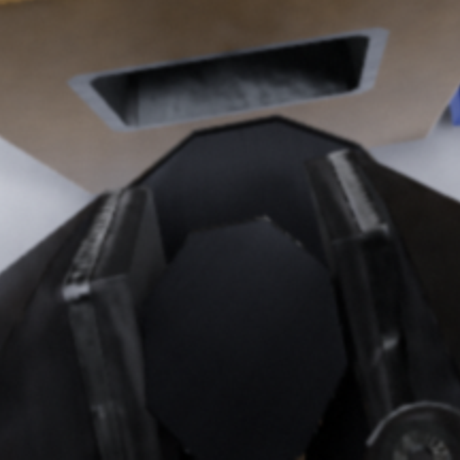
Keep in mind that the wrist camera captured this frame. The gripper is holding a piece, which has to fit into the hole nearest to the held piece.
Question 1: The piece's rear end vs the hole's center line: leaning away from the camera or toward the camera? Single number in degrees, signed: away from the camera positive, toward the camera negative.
4
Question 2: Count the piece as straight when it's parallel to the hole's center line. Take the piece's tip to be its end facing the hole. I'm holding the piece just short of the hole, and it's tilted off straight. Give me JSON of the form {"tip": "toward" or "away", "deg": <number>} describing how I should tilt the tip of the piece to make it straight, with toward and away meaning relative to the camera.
{"tip": "away", "deg": 4}
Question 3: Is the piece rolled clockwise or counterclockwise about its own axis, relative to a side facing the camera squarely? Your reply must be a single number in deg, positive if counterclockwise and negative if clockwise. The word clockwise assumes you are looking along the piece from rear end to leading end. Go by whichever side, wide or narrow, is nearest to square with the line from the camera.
4
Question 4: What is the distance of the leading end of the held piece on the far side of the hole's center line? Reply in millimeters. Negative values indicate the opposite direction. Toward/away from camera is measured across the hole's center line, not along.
0
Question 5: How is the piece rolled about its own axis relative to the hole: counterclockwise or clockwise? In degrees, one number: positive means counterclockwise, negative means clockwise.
1
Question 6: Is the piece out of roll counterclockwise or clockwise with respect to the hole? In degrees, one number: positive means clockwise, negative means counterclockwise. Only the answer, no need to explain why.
-1
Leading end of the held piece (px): (243, 137)
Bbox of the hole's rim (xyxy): [85, 32, 371, 128]
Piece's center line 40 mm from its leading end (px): (279, 389)
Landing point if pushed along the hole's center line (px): (236, 86)
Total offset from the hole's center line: 0 mm
